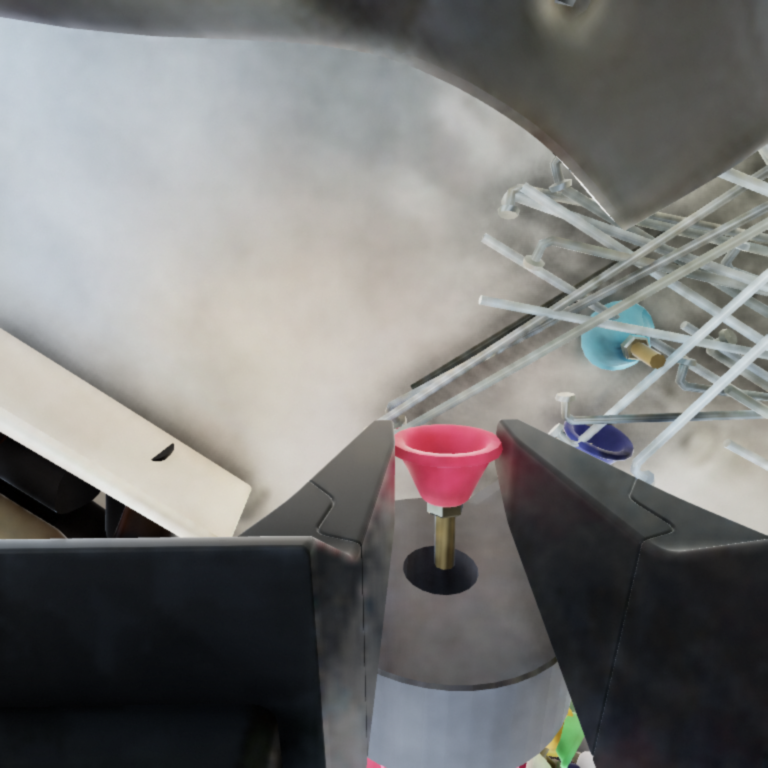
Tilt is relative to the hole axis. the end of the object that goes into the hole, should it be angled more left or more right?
left

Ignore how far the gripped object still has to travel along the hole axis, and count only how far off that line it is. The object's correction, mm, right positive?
-0.8 mm

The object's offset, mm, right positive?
0.8 mm

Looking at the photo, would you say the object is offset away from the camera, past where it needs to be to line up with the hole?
No

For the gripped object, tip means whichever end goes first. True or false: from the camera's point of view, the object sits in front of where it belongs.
True

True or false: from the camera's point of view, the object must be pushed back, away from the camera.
True

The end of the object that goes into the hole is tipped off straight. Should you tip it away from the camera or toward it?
away

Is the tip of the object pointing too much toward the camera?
Yes

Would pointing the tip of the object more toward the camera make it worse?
Yes
